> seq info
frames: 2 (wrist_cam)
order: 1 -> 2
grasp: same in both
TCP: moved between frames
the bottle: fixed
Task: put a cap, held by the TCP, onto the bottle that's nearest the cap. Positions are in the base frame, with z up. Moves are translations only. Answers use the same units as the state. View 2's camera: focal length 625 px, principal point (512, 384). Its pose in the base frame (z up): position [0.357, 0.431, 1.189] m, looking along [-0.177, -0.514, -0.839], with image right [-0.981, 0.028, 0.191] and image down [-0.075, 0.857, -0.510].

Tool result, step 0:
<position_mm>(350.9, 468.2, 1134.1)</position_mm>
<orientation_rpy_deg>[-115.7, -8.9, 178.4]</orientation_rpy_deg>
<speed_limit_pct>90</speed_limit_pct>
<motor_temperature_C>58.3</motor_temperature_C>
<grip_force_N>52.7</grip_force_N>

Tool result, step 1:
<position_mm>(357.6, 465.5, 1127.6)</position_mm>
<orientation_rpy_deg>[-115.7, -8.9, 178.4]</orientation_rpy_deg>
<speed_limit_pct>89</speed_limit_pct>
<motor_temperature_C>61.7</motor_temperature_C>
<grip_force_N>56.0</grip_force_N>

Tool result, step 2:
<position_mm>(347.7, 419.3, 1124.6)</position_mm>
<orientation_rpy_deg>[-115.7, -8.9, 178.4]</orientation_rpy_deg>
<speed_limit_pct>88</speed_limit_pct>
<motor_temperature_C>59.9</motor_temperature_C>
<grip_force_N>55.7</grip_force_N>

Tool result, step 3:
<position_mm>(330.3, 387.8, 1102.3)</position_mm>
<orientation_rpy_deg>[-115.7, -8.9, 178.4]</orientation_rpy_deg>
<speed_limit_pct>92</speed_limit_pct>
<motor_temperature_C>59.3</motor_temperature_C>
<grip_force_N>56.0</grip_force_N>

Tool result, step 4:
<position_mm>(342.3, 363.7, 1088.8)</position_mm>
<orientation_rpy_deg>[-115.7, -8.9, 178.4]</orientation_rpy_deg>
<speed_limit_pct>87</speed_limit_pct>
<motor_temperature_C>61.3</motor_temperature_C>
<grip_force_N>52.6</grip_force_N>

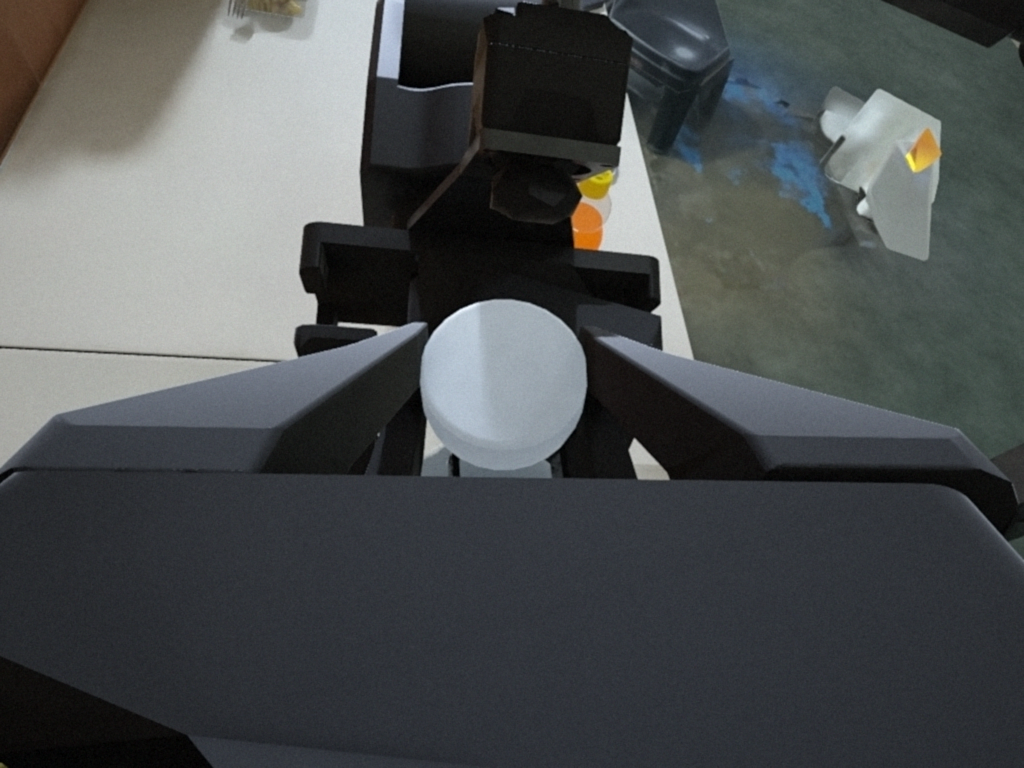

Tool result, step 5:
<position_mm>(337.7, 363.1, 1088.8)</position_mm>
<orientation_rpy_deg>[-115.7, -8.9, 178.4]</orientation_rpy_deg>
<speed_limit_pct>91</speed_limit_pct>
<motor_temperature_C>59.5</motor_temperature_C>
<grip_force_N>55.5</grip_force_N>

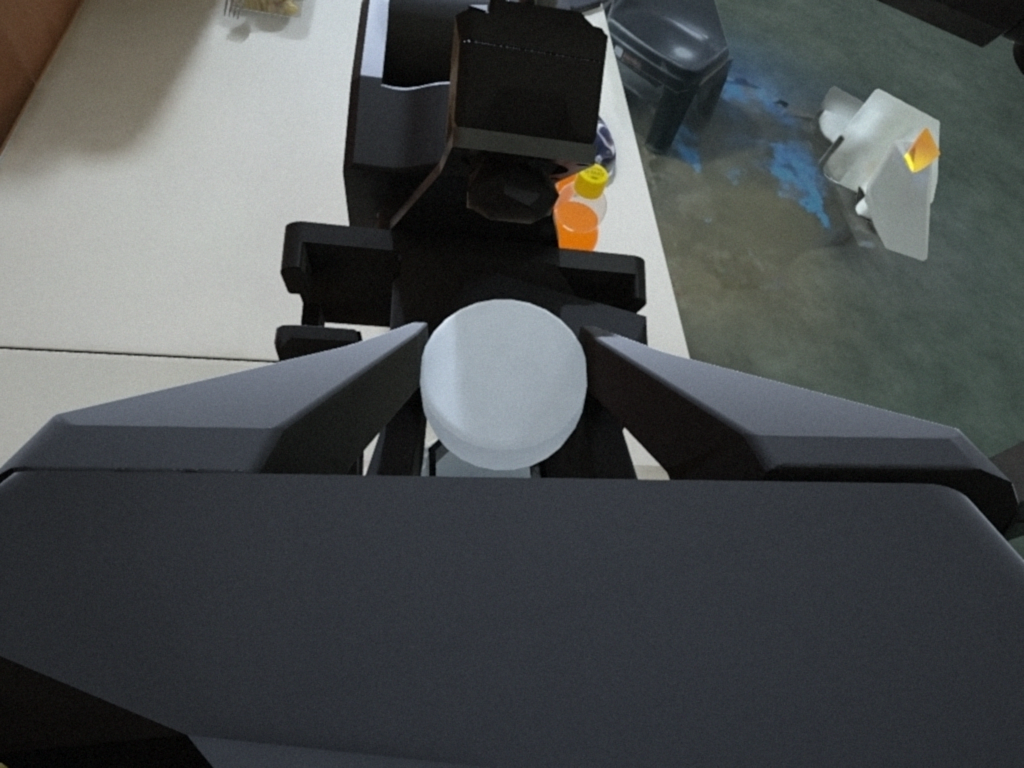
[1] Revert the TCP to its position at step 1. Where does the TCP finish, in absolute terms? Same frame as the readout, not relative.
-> (357.6, 465.5, 1127.6)
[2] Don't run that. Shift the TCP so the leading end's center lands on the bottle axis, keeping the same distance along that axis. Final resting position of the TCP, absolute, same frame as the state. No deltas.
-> (338.9, 374.1, 1088.8)
